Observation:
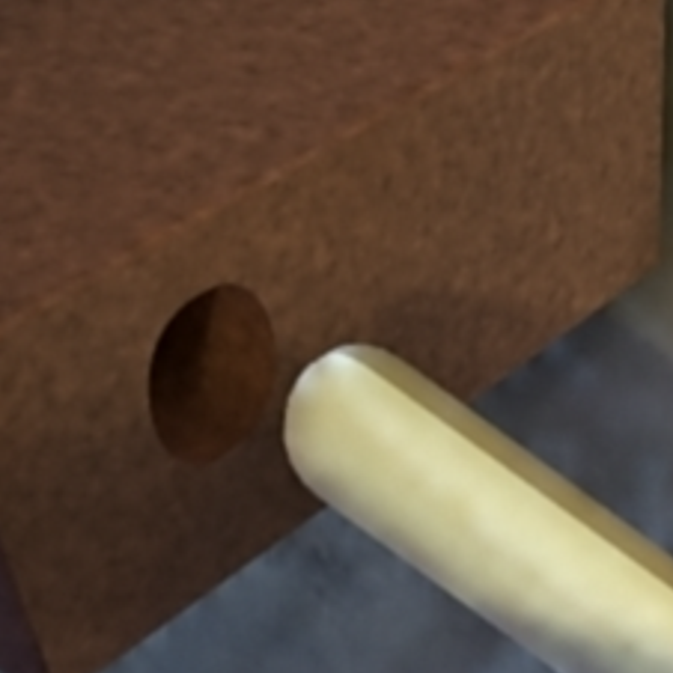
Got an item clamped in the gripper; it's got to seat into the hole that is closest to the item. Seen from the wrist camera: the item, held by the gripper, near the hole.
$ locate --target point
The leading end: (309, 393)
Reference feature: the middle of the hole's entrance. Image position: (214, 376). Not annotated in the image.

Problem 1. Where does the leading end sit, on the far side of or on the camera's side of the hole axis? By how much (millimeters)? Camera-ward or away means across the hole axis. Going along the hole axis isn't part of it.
Camera's side, 5.8 mm
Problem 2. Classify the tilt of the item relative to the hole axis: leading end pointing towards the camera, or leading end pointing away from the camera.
Towards
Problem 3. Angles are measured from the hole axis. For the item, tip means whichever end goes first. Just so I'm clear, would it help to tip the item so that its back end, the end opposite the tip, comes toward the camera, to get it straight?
Yes
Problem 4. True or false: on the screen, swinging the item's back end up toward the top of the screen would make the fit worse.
False
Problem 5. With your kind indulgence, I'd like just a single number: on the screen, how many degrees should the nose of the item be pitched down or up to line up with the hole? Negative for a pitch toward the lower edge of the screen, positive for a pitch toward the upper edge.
-6.0°
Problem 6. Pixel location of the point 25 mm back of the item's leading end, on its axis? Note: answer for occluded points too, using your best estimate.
(629, 620)
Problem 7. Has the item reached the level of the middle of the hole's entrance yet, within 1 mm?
No
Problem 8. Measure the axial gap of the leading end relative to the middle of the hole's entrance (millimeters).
11.1 mm
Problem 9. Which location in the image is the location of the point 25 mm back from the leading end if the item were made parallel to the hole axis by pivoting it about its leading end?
(630, 573)
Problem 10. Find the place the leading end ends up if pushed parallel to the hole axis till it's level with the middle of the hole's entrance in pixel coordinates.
(175, 318)
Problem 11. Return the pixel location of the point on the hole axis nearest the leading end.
(342, 448)
